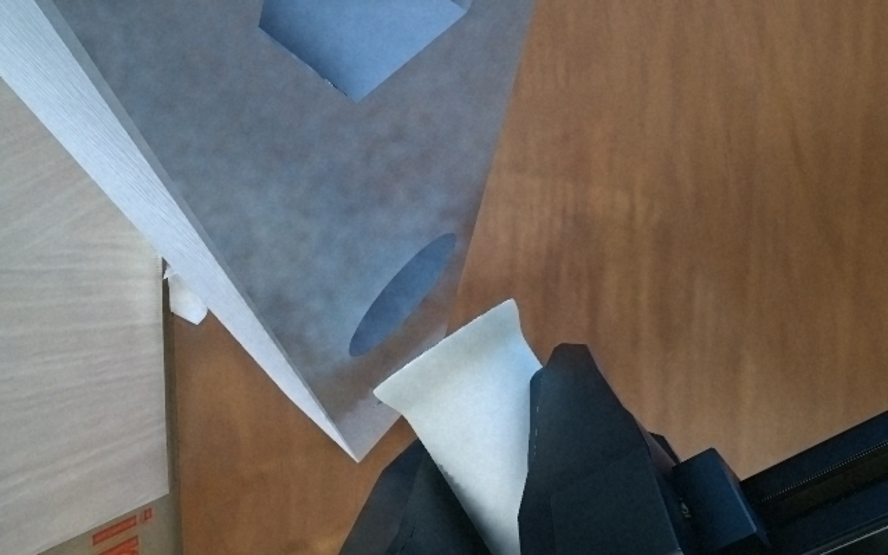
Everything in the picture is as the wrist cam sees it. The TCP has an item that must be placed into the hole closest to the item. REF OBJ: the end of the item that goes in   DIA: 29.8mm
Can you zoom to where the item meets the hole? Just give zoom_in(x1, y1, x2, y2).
zoom_in(240, 110, 640, 510)
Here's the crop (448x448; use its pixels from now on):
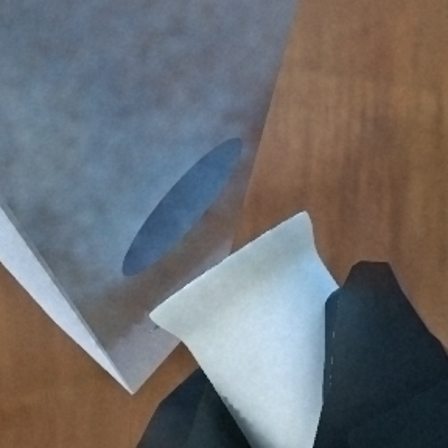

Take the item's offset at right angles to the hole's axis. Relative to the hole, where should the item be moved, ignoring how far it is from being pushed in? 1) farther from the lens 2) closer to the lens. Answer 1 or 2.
1

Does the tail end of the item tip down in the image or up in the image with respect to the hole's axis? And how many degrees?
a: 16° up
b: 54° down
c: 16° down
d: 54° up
c

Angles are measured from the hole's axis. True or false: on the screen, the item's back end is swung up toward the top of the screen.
False
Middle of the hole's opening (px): (184, 208)
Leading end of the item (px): (228, 262)
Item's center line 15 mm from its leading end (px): (280, 342)
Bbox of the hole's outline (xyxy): [122, 137, 242, 276]
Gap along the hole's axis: 13.0 mm
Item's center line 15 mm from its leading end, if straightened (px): (301, 324)
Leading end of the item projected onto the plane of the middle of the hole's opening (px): (168, 211)
